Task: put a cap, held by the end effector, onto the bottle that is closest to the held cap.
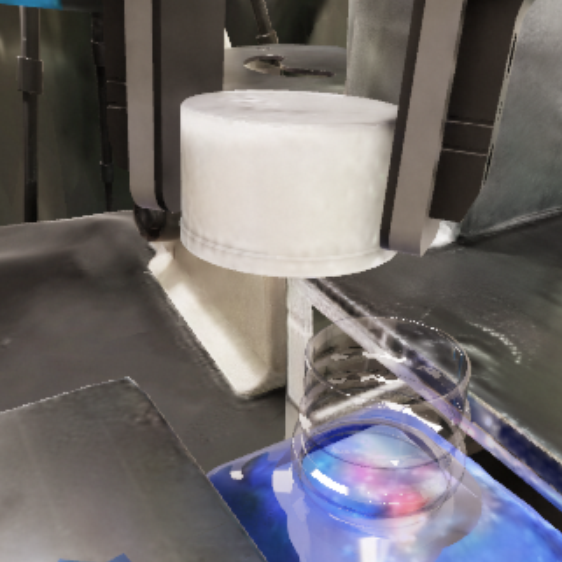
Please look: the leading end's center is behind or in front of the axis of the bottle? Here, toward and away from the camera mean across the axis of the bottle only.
Behind
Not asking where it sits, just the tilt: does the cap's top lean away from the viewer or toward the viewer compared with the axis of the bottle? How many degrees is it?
Away, 5 degrees
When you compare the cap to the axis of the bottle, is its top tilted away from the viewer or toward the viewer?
Away
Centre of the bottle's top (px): [386, 354]
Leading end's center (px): [291, 236]
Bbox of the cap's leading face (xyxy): [180, 205, 399, 278]
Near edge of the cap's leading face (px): [279, 277]
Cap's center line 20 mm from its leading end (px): [295, 125]
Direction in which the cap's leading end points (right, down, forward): [-0.05, 0.88, 0.48]
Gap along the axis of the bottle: 23.4 mm
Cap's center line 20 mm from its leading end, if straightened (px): [292, 127]
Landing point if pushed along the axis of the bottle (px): [290, 340]
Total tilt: 5 degrees
